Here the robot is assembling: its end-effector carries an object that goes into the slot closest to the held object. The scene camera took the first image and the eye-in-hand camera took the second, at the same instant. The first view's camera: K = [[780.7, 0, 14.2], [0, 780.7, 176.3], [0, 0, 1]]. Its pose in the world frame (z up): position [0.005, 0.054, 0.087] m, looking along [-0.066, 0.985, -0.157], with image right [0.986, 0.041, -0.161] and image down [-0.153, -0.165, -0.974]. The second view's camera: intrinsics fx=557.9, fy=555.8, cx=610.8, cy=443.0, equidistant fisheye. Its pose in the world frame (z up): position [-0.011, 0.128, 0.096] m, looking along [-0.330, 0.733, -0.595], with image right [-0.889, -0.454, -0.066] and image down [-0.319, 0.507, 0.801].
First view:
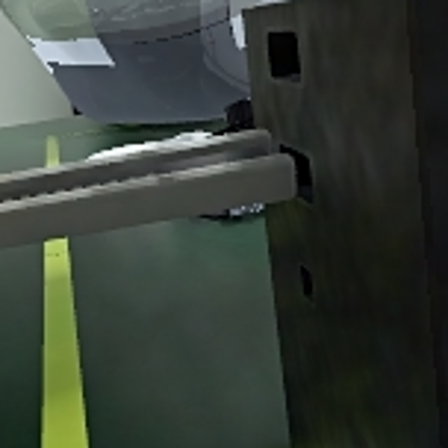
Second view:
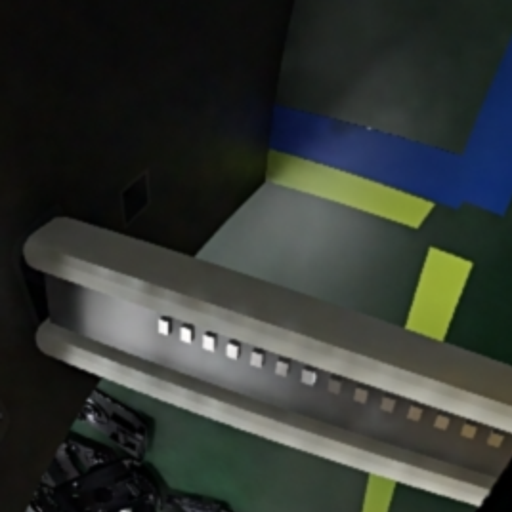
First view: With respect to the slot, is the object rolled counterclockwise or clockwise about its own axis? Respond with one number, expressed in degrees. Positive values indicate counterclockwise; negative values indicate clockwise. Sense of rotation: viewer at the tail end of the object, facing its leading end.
-12.3
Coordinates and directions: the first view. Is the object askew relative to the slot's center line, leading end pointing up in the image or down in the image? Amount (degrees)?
up, 1.4°
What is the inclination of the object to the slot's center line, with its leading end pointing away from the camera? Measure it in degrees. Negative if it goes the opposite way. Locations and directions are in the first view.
-0.9
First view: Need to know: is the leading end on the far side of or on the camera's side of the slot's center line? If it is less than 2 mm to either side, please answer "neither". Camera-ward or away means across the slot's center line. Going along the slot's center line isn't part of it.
camera's side
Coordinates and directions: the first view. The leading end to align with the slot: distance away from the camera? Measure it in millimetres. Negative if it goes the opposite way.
4
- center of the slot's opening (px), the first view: (295, 172)
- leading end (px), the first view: (283, 160)
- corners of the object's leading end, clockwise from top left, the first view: (267, 124), (297, 157), (300, 201), (270, 163)
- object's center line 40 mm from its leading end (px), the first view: (29, 205)
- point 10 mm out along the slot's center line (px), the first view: (232, 182)
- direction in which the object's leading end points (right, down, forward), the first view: [0.98, -0.18, -0.08]
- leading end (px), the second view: (43, 283)
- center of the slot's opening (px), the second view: (51, 284)
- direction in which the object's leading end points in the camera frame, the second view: [-0.89, -0.30, -0.35]
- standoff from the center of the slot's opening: 3 mm
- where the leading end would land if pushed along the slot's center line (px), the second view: (29, 277)
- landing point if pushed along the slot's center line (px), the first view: (301, 158)
